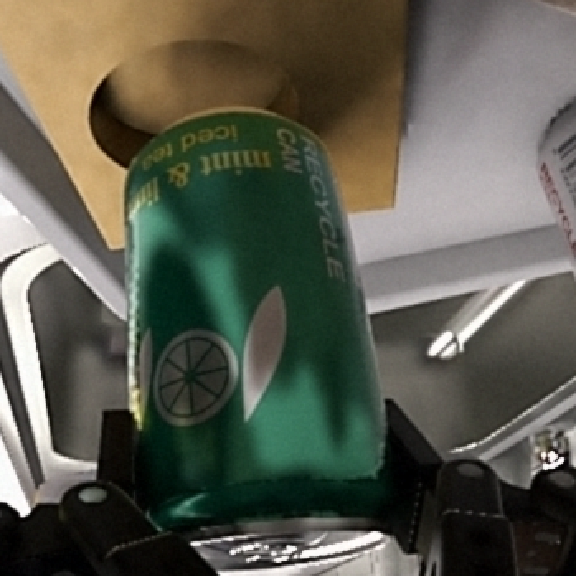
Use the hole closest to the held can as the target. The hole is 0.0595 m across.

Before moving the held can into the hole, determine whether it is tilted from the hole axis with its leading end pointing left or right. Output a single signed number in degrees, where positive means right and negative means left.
0

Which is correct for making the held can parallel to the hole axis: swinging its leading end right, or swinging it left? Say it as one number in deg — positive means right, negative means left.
0

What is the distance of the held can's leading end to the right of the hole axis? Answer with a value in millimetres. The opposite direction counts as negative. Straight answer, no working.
8

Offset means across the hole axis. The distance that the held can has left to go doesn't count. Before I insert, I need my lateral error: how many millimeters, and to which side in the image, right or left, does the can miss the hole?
8 mm, right
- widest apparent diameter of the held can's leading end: 170 px
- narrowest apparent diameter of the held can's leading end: 108 px
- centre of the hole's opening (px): (194, 118)

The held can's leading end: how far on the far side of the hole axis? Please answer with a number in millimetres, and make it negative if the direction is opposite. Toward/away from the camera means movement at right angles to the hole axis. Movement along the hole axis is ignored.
4

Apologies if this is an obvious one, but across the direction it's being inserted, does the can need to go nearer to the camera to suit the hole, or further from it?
nearer
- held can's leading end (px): (227, 163)
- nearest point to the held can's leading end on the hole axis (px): (198, 156)
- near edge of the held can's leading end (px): (221, 104)
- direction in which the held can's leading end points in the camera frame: [-0.03, -0.92, 0.40]
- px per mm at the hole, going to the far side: 2.4
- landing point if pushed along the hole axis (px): (222, 126)
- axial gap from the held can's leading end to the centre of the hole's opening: 14 mm
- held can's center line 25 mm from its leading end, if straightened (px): (236, 237)
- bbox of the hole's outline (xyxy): [88, 39, 297, 183]
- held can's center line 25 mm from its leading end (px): (237, 237)
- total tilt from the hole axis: 0°
